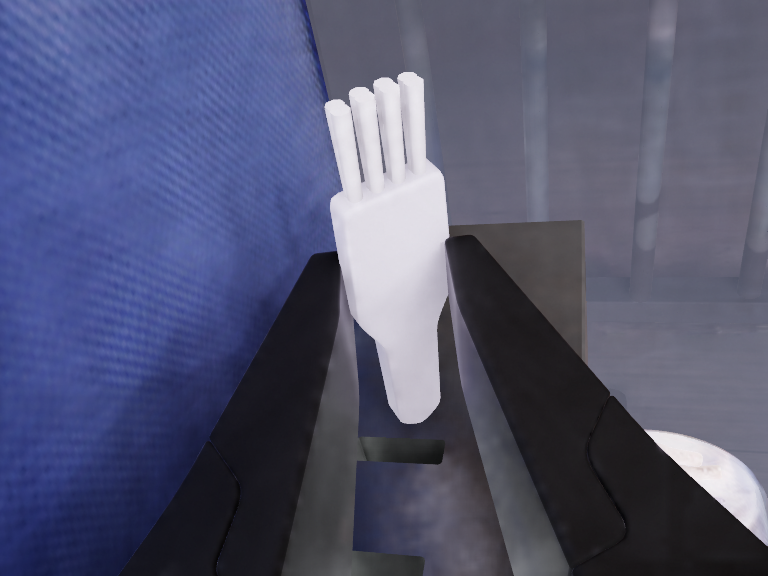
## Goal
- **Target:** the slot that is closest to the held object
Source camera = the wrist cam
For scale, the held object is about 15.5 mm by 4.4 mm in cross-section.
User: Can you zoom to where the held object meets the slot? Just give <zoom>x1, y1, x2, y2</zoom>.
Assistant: <zoom>120, 70, 580, 530</zoom>
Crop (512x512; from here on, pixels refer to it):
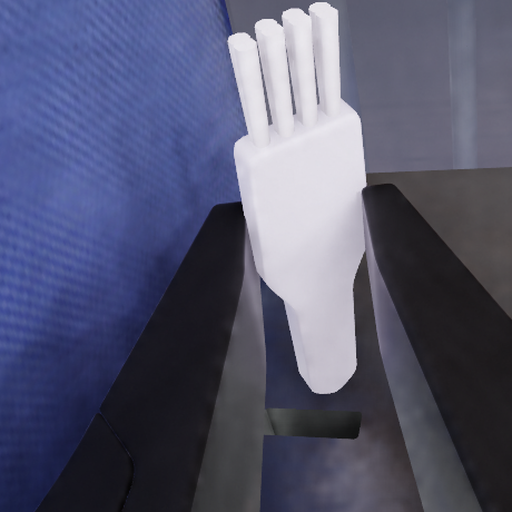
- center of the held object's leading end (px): (329, 382)
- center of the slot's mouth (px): (310, 423)
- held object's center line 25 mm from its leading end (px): (315, 274)
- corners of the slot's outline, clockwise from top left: (265, 407), (362, 411), (357, 439), (257, 434)
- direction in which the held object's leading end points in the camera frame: [0.11, 0.70, 0.71]
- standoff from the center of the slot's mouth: 9 mm
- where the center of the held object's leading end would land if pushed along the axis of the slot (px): (338, 419)
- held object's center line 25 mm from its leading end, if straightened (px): (299, 261)
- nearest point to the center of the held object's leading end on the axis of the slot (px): (299, 386)

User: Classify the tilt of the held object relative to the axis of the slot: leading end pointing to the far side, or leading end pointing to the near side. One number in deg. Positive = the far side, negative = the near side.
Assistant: 7

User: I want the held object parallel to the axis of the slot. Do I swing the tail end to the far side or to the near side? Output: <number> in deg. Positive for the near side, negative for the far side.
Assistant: -7

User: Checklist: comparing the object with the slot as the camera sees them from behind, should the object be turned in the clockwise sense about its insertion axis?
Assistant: Yes

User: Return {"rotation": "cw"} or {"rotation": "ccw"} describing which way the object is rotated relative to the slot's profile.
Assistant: {"rotation": "ccw"}

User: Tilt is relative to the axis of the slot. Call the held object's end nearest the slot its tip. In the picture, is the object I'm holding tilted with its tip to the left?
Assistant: Yes

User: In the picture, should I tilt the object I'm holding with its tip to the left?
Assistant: No

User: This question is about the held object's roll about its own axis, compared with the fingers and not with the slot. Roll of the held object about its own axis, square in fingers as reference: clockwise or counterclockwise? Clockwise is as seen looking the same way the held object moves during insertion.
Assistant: counterclockwise
